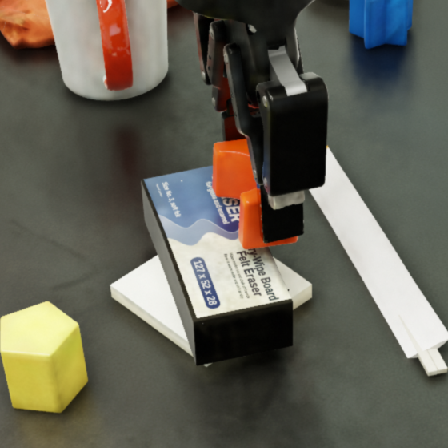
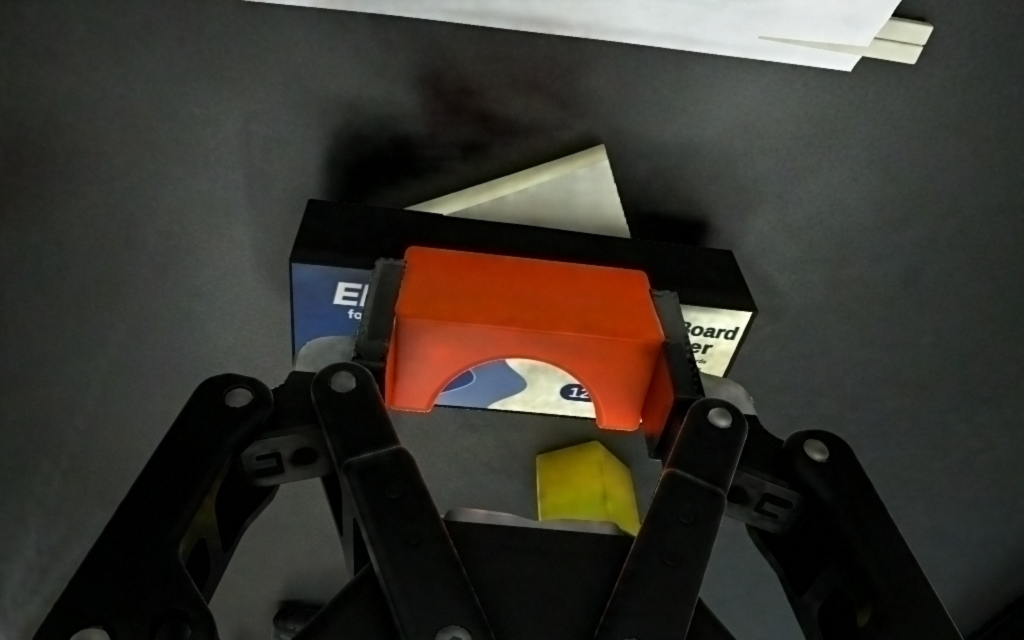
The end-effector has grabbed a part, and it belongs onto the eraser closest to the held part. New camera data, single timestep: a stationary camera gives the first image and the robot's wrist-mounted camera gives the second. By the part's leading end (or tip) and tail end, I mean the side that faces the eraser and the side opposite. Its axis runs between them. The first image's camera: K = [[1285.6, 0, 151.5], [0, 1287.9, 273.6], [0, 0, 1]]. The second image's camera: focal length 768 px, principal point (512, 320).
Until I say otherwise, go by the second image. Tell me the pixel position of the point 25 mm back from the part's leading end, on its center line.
(522, 364)
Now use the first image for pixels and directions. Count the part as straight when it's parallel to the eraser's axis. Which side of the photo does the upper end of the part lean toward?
The right.
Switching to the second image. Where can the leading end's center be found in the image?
(520, 304)
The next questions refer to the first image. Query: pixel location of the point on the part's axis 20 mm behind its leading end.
(255, 183)
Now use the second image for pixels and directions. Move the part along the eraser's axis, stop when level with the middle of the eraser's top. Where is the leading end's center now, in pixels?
(519, 291)
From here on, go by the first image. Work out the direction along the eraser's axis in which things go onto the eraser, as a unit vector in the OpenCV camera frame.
[0.09, 0.77, 0.64]
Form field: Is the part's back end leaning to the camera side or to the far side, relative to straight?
The back end leans 3° to the far side.
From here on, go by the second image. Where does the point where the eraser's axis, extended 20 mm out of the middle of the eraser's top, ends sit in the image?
(523, 407)
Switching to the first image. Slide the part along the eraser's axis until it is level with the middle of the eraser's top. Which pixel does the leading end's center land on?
(253, 223)
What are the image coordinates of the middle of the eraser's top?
(213, 236)
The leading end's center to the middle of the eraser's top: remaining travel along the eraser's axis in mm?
5.4 mm
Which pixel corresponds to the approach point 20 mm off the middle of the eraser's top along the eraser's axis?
(211, 206)
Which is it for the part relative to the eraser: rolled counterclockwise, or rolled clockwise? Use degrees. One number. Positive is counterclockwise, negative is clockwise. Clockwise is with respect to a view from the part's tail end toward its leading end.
1
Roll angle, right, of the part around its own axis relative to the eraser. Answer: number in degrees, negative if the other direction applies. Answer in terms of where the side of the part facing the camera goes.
1
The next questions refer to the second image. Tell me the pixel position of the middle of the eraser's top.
(520, 355)
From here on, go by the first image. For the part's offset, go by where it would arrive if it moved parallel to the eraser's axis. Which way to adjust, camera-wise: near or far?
Near.
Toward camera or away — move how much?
9.1 mm toward the camera.
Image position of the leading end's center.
(253, 215)
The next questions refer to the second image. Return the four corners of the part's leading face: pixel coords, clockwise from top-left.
(406, 242), (647, 268), (623, 359), (401, 337)
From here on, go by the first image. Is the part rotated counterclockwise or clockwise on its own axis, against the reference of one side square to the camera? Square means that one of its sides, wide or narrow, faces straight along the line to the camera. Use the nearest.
counterclockwise
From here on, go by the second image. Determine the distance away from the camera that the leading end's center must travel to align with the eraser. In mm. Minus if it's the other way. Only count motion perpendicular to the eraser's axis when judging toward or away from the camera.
23.6
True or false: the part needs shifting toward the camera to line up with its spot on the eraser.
False
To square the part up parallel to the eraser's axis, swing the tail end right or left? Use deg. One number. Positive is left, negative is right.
-1
